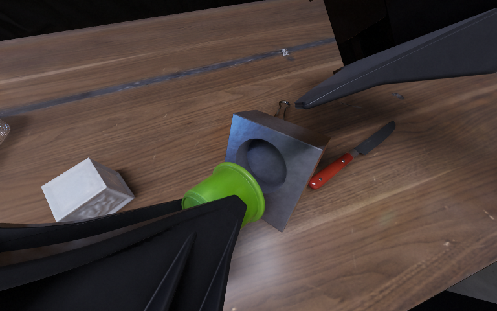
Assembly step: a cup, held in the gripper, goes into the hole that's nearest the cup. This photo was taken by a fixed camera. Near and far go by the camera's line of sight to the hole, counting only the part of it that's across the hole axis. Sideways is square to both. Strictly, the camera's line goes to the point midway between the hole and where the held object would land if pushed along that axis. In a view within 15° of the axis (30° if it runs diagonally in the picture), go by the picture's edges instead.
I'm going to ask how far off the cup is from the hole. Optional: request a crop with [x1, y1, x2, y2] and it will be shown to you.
[160, 90, 320, 250]
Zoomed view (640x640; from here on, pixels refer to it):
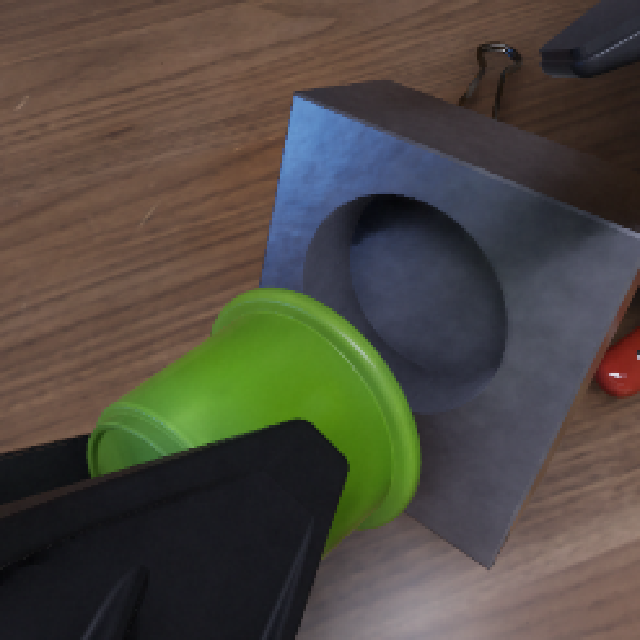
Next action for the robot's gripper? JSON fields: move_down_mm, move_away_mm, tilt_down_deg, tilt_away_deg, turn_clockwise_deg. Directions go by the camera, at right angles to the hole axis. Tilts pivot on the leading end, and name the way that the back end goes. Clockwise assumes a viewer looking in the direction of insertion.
{"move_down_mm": -6.0, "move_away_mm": -6.2, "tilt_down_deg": -1, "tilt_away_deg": -7, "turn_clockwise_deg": 0}
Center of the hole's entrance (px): (395, 307)
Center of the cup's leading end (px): (309, 407)
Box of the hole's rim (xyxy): [302, 193, 506, 412]
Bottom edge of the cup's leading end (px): (389, 518)
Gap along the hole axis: 32.7 mm
